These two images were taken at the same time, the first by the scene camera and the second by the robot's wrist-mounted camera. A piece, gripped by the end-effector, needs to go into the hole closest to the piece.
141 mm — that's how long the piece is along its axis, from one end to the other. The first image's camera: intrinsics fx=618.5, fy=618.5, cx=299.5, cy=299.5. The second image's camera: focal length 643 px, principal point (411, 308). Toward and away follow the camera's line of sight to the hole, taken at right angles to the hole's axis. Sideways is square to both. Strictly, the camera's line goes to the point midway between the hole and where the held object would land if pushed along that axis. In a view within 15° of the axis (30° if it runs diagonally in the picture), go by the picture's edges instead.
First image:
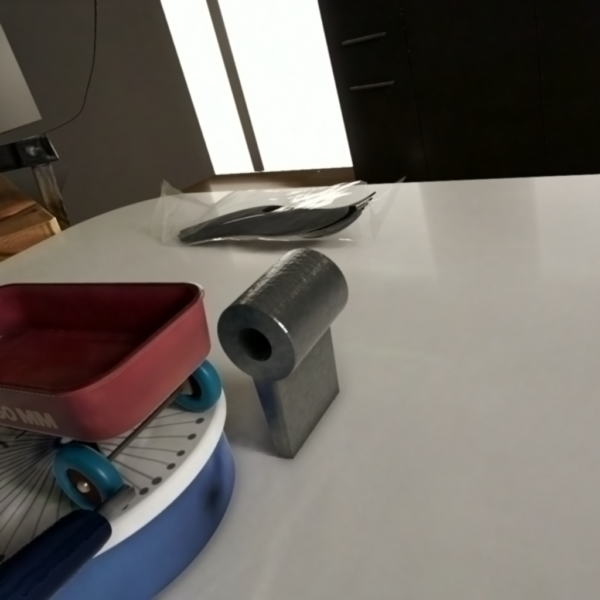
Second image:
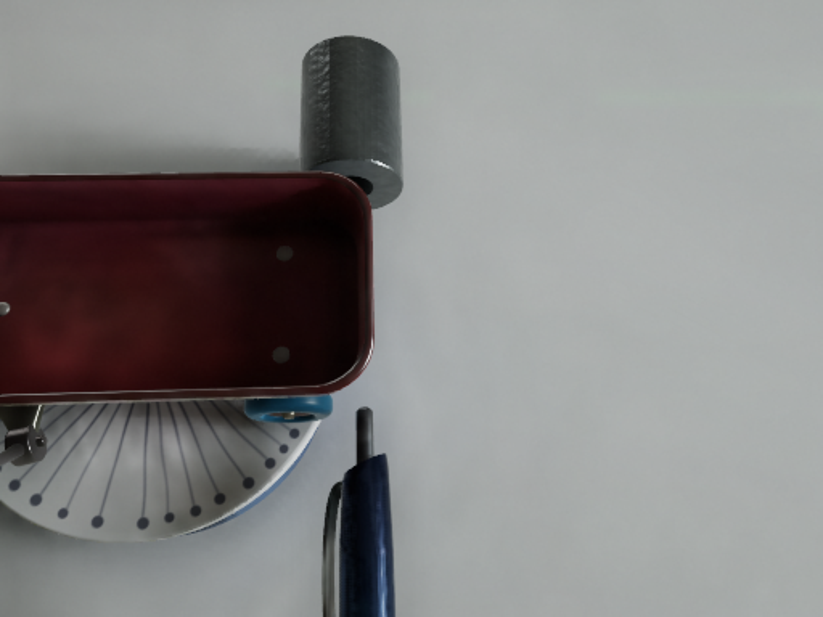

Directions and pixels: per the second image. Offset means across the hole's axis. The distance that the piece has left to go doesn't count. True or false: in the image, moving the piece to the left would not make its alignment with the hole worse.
True

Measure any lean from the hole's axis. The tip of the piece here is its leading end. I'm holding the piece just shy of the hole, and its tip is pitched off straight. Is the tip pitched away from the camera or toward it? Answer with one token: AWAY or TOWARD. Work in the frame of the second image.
AWAY

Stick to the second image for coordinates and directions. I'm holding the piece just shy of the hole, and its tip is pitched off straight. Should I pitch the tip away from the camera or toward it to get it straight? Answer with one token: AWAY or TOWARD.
TOWARD
